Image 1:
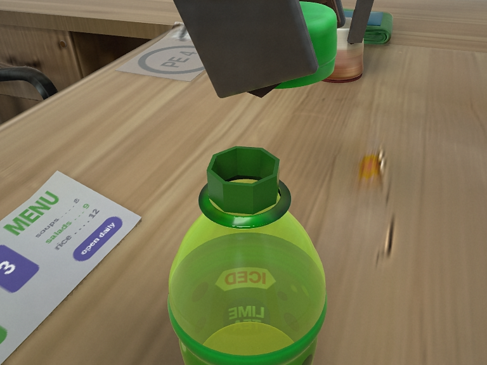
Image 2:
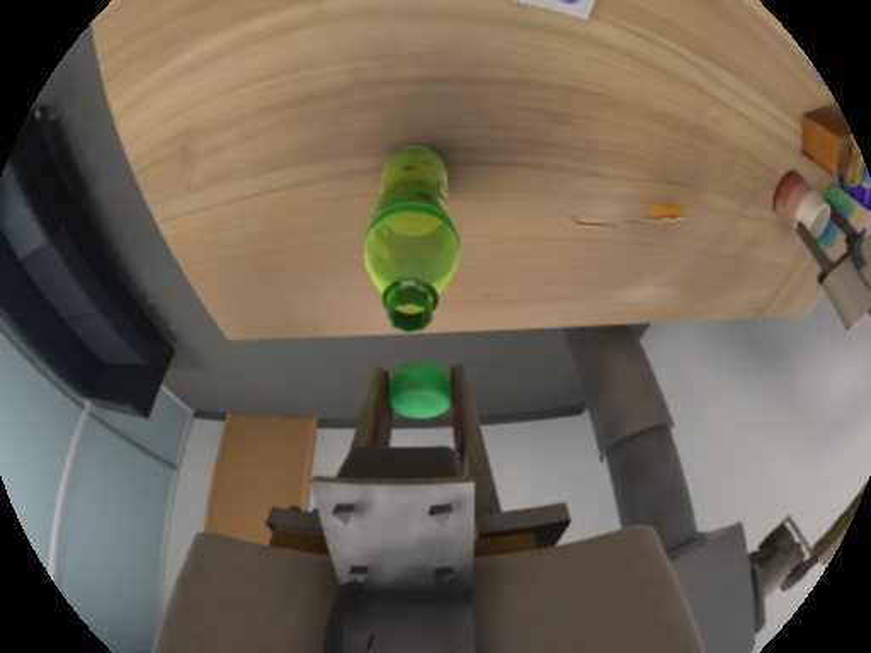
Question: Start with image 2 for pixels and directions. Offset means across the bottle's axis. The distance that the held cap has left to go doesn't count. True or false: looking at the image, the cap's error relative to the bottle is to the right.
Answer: True
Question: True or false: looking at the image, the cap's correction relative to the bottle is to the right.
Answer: False
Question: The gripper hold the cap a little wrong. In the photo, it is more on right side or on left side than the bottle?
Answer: Right side
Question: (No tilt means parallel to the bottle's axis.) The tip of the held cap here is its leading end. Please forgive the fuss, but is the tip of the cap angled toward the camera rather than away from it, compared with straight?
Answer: No
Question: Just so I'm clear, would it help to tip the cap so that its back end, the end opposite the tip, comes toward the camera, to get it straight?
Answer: No
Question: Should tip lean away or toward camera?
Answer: toward
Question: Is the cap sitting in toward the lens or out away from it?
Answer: out
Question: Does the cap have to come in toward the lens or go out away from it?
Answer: in
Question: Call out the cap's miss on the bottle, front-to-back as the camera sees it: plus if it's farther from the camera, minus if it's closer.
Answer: +10 mm
